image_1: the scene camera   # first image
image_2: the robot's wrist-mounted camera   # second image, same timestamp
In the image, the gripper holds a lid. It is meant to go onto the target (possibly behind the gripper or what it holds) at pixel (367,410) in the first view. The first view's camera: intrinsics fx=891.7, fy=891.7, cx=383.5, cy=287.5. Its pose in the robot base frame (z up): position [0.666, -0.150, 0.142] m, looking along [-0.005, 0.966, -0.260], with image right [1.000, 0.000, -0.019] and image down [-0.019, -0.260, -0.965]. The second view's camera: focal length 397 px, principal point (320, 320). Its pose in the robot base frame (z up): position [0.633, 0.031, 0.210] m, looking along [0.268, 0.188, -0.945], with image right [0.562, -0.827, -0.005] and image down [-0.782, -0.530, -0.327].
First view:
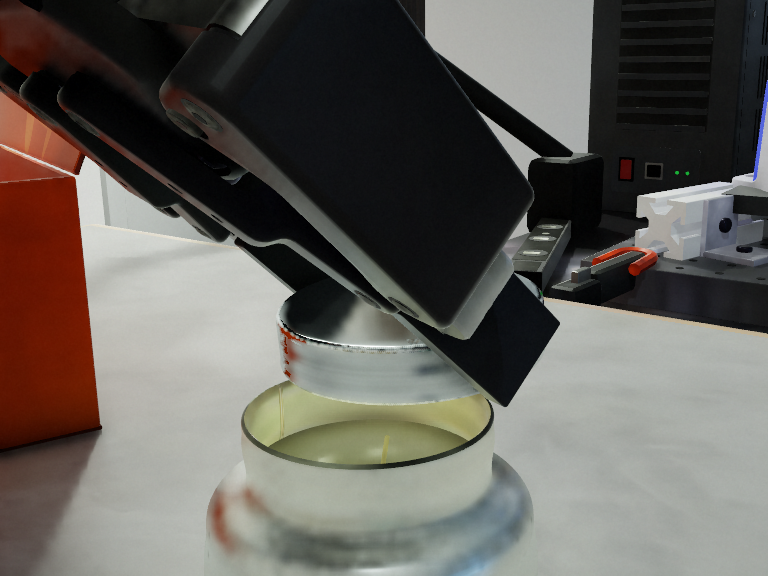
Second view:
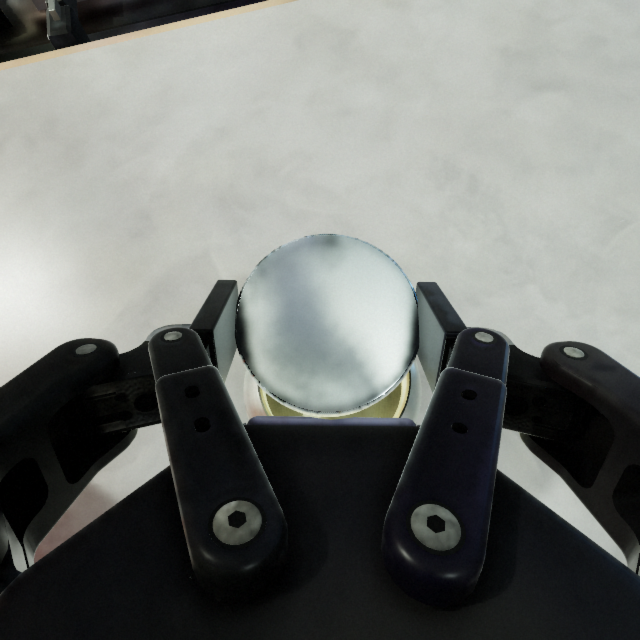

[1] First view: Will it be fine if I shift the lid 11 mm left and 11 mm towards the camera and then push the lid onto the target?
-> No. Swing the lid's tail end 4° right and 3° away from the camera, pivoting on its bottom. Then make that move, and push it straight on.
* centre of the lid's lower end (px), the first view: (412, 349)
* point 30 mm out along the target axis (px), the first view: (364, 286)
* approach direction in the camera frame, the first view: [0.02, 0.97, 0.26]
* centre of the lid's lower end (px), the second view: (327, 327)
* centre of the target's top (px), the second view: (333, 373)
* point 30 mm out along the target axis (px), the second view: (336, 354)
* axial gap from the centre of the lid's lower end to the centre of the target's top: 11 mm
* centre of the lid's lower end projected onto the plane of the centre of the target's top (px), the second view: (326, 336)
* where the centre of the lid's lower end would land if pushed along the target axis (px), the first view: (412, 392)
